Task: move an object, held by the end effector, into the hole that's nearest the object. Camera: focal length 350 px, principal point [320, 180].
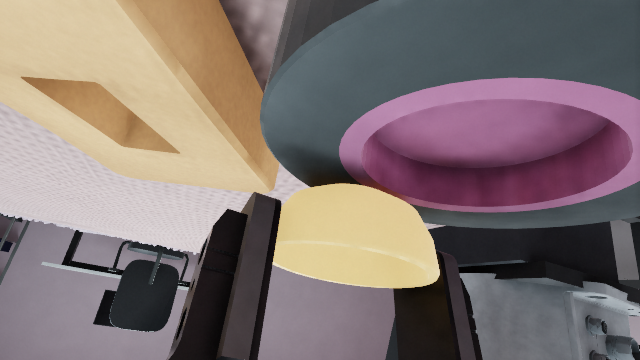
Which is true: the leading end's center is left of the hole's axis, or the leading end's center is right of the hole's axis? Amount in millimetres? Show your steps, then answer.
Leading end at [353, 202], hole at [477, 168]
Gap along the axis ≈ 2.2 mm
Pushed straight in, it lands at [354, 196]
Its miss has a component of 116.9 px left
Scale that way ≈ 3.95 px/mm
Offset = 116.9 / 3.95 = 29.6 mm
Answer: Left, 29.6 mm
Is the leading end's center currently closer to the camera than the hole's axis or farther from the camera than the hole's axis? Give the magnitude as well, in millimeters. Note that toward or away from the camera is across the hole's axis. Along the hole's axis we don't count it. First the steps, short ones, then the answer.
Leading end at [353, 202], hole at [477, 168]
Gap along the axis ≈ 2.2 mm
Pushed straight in, it lands at [354, 196]
Its miss has a component of 35.8 px farther from the camera
Scale that way ≈ 1.43 px/mm
Offset = 35.8 / 1.43 = 25.0 mm
Answer: Farther, 25.0 mm
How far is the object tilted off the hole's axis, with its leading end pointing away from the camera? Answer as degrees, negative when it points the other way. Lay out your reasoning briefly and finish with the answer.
If it were straight, the object would be seen about 72° from end-on
It's seen about 67° from end-on
Its rear end leans 72 - 67 = 5° closer to the camera, so its leading end points farther from the camera
Answer: +5
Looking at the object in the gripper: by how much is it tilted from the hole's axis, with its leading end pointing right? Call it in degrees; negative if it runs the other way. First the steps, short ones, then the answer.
Leading end at [353, 202]
10 mm back along its center line: [349, 234]
If it were straight, that would be at [349, 235]
The difference has a component of 0.6 px right
At about 3.44 px/mm, that's 0.6 / 3.44 = 0.2 mm
Its rear end leans asin(0.2 / 10) = 1° that way, so its leading end points left
Answer: -1
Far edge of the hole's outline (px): [457, 205]
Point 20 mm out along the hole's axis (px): [477, 260]
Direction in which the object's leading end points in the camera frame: [0.16, -0.89, 0.43]
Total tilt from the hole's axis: 5 deg
